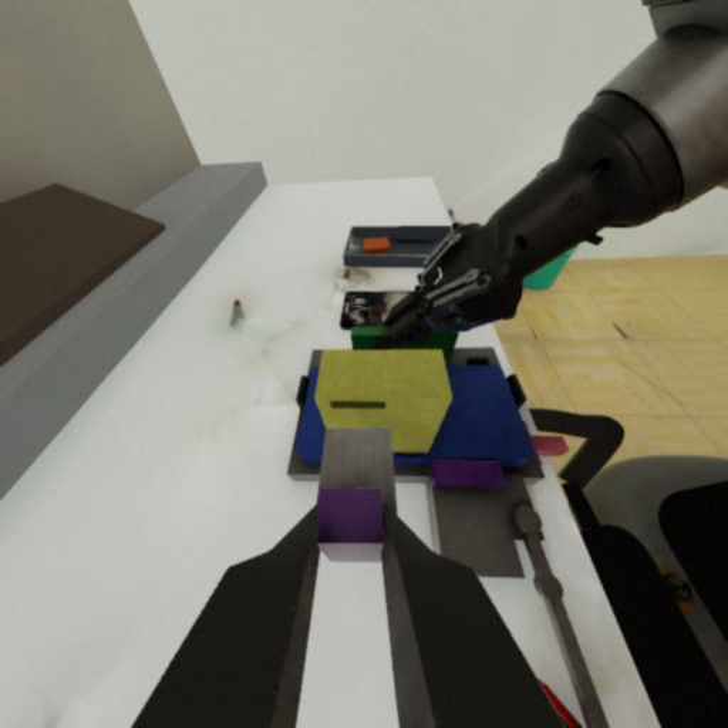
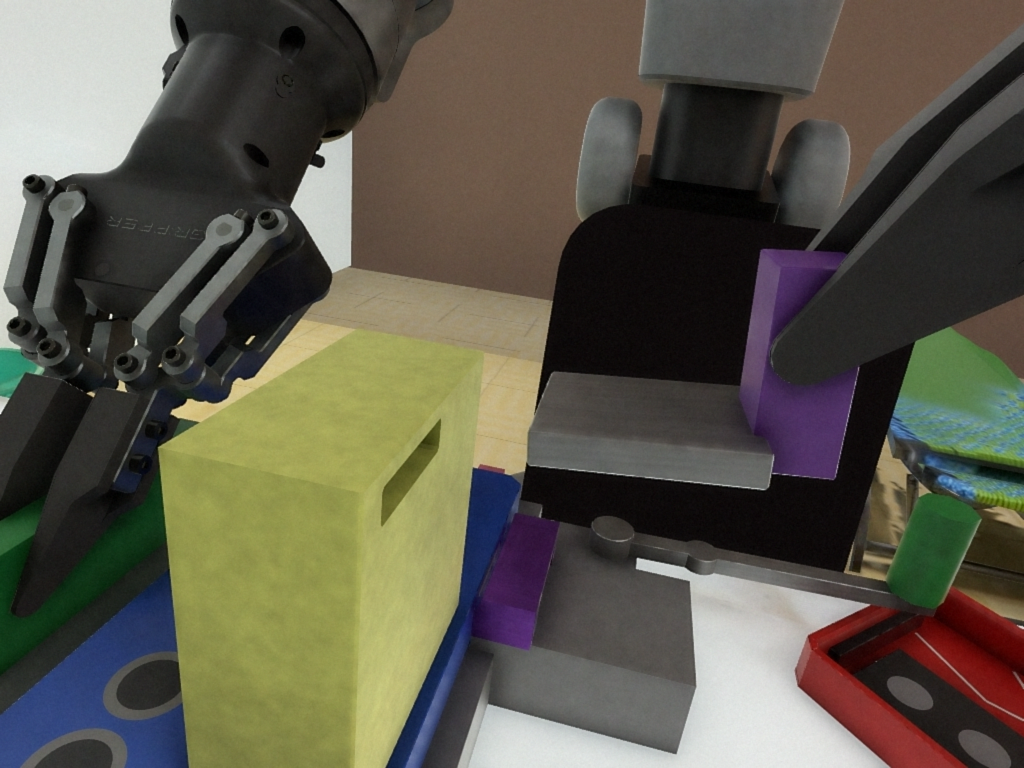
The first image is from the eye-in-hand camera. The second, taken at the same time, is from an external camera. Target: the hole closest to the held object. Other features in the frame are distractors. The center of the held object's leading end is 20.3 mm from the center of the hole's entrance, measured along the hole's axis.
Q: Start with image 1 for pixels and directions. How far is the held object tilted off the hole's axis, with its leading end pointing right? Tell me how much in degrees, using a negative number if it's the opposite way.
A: -1

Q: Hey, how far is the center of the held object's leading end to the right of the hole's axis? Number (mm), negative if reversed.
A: 0.9

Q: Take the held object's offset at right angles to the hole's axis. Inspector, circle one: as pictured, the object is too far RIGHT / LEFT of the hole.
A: Right

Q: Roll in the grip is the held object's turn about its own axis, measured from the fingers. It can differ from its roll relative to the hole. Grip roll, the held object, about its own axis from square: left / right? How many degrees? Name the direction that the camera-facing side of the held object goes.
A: Left, 6°

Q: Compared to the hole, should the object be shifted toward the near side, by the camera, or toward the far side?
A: Toward the far side, 13.8 mm.

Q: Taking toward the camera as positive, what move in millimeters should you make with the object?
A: -13.8 mm

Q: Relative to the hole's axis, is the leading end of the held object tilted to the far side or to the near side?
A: Far side

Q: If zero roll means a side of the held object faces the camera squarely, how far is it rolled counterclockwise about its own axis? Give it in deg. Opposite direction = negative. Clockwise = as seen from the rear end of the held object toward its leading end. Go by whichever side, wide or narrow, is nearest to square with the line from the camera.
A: 4
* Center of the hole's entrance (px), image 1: [357, 405]
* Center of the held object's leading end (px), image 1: [358, 430]
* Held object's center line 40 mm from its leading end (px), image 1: [355, 545]
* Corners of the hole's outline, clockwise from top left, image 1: [329, 401], [385, 401], [385, 408], [331, 408]
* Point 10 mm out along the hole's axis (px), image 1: [356, 422]
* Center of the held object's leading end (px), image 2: [540, 413]
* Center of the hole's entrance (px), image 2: [414, 467]
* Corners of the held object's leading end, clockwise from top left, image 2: [551, 370], [550, 399], [525, 466], [526, 430]
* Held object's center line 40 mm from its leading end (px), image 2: [797, 436]
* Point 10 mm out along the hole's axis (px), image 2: [469, 478]
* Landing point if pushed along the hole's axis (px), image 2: [423, 390]
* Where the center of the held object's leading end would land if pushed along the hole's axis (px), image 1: [360, 390]

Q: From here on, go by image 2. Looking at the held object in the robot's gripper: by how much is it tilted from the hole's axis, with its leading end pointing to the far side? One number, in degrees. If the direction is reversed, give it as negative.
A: 1

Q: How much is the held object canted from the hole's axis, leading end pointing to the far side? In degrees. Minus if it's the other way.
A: 1
